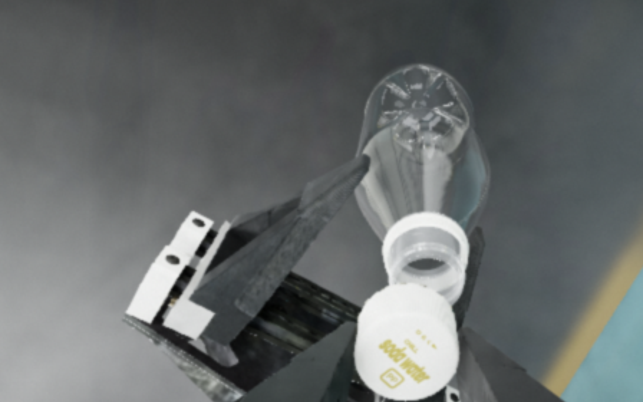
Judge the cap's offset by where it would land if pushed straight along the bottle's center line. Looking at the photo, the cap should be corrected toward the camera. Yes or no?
Yes

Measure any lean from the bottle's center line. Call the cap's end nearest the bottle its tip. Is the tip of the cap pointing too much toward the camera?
No

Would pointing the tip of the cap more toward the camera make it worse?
No

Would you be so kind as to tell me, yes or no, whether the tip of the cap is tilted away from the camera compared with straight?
Yes

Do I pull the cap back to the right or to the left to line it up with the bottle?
right

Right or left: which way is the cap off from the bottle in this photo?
It's off to the left.

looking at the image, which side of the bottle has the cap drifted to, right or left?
left
